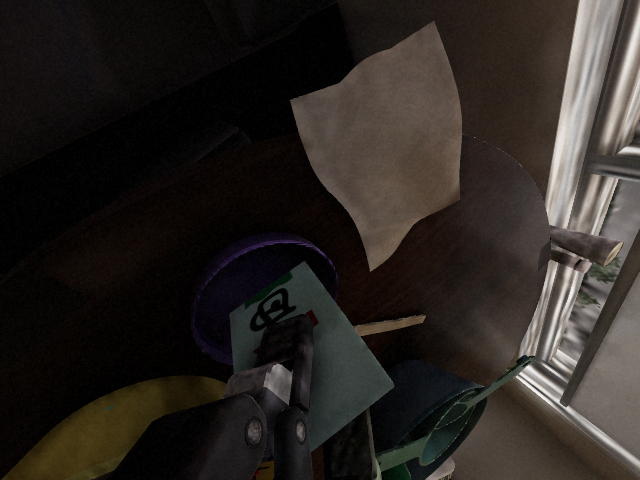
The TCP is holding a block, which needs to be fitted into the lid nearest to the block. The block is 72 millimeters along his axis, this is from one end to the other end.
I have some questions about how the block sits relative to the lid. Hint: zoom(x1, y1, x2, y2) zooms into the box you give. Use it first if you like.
zoom(120, 130, 420, 430)
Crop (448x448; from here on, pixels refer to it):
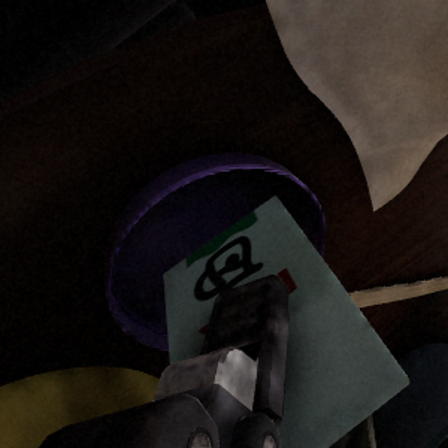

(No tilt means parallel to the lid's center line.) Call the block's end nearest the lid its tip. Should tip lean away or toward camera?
toward

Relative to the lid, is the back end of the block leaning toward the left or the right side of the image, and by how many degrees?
Toward the left side, 5 degrees

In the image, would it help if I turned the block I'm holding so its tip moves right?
No

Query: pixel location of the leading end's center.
(255, 274)

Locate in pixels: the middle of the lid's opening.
(229, 267)

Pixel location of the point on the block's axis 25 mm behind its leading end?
(272, 315)

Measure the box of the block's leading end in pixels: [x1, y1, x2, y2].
[162, 193, 332, 347]

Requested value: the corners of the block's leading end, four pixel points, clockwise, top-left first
(162, 273), (276, 193), (332, 275), (236, 347)

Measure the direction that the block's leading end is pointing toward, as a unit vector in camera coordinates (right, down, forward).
[-0.34, -0.33, 0.88]

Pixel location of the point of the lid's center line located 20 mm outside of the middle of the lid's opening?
(246, 299)

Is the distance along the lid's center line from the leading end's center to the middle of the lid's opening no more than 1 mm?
no

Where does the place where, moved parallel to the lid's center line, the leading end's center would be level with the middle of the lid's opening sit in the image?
(246, 259)

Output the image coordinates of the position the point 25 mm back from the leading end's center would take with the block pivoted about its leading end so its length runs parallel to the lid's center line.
(280, 319)
